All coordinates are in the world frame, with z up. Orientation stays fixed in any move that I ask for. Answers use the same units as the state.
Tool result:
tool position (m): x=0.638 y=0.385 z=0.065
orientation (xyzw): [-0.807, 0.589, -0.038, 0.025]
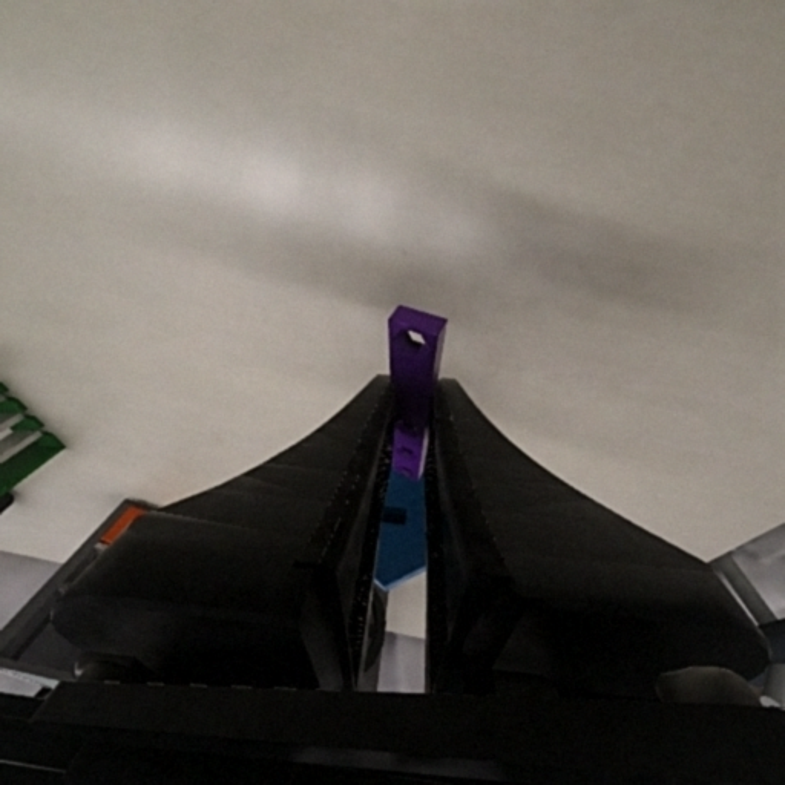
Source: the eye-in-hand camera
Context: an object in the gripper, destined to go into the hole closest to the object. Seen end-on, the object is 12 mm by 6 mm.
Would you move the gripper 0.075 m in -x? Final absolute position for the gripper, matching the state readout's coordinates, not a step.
x=0.563 y=0.385 z=0.065
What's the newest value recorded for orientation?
[-0.807, 0.589, -0.038, 0.025]
